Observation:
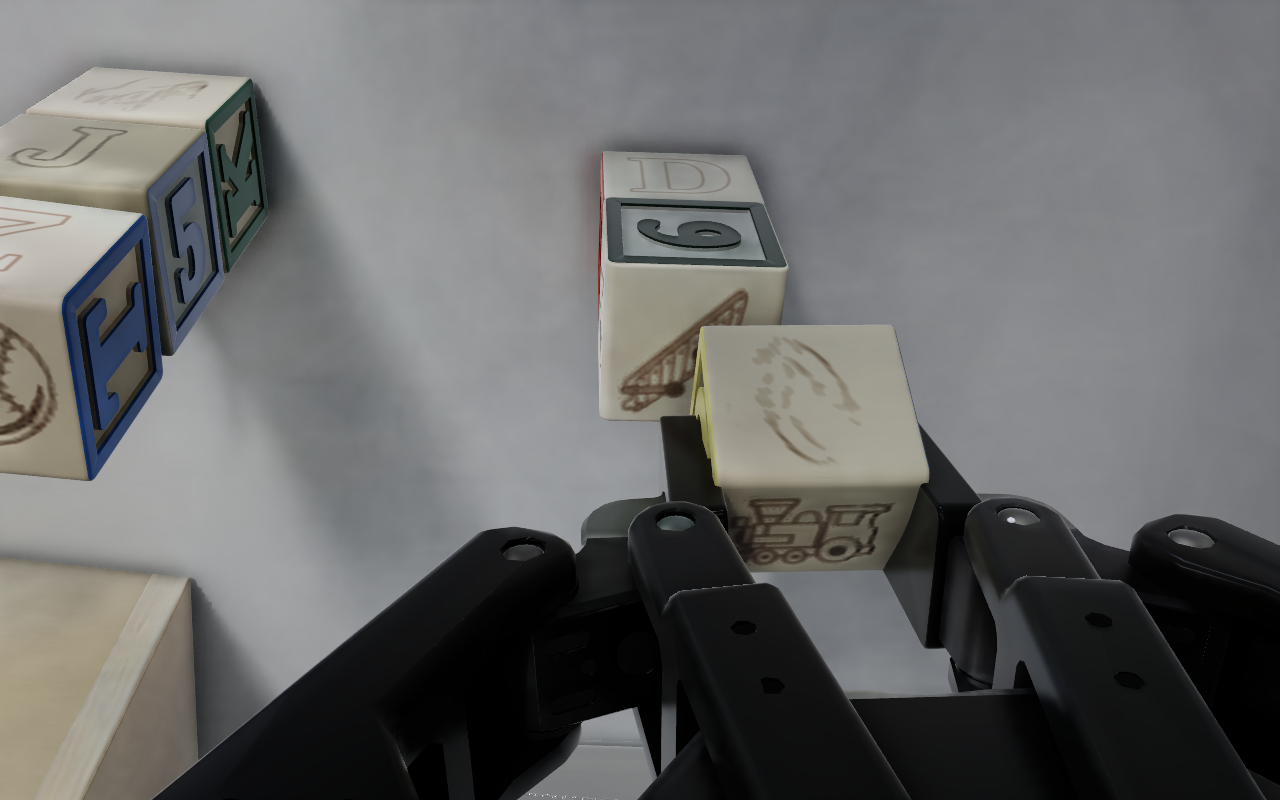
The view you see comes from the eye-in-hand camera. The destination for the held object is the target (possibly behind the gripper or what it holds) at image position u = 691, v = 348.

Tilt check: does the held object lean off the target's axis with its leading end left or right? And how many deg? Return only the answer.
right, 5°

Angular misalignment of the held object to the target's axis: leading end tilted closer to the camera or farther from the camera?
closer

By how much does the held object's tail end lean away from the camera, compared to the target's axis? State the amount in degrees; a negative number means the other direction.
20

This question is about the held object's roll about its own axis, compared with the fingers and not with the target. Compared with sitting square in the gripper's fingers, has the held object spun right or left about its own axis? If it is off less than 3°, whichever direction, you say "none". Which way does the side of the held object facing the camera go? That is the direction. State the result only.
none

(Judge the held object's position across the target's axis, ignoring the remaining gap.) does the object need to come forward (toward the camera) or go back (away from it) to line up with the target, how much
forward, 5.5 mm

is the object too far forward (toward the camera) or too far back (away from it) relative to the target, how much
too far back, 5.5 mm

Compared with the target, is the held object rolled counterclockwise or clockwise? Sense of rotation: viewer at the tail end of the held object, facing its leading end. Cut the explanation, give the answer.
counterclockwise

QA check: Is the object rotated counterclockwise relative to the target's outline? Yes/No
Yes

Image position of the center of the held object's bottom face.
x=784, y=376

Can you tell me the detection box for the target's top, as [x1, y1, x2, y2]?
[599, 262, 791, 426]

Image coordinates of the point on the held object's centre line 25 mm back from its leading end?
x=804, y=508

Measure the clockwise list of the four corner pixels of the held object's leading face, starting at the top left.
x=700, y=320, x=893, y=319, x=856, y=425, x=687, y=427

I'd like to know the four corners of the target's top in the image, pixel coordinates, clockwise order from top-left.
x=606, y=262, x=791, y=268, x=768, y=426, x=599, y=422

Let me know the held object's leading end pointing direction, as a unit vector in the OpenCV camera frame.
[-0.04, -0.80, 0.60]

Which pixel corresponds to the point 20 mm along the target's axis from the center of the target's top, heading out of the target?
x=702, y=413

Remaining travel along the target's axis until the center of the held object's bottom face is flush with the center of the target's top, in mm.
7.0 mm

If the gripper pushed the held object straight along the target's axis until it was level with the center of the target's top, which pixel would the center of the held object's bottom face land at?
x=777, y=355
